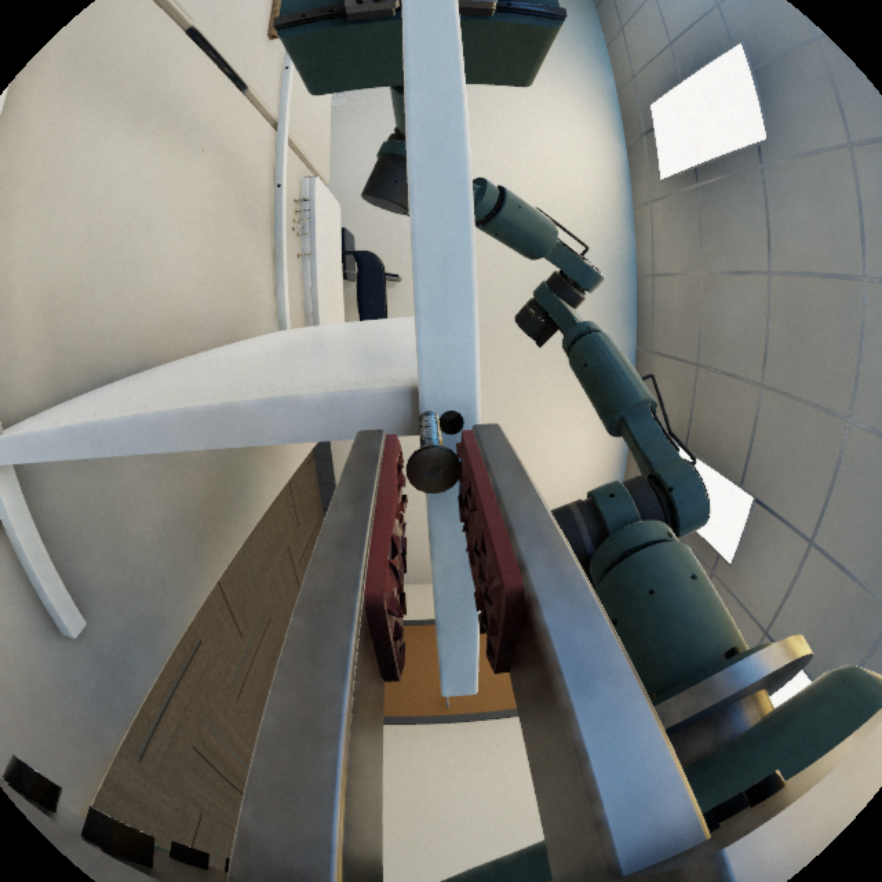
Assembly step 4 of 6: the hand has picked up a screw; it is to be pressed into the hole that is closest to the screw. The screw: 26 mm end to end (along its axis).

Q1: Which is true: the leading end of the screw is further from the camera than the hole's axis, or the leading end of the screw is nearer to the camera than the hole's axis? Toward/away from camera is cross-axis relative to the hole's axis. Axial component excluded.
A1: Nearer
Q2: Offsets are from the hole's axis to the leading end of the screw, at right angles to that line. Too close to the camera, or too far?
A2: Too close.
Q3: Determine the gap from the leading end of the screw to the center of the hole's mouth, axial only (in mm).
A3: 1.6 mm
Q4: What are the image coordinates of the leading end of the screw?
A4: [428, 419]
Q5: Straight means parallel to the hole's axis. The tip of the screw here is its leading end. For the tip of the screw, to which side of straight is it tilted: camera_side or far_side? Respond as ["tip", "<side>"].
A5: ["tip", "camera_side"]
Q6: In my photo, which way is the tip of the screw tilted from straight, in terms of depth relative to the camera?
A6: Toward the camera
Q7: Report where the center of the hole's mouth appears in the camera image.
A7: [451, 422]
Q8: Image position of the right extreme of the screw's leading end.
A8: [438, 417]
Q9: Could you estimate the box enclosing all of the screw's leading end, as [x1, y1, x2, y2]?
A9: [419, 410, 438, 428]
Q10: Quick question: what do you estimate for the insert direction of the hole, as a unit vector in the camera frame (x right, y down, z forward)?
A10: [-0.04, -0.35, 0.94]
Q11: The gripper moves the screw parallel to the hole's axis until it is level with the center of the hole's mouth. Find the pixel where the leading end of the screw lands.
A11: [428, 417]
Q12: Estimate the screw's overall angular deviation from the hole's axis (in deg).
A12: 4.7°
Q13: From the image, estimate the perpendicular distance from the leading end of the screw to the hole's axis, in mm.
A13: 5.8 mm
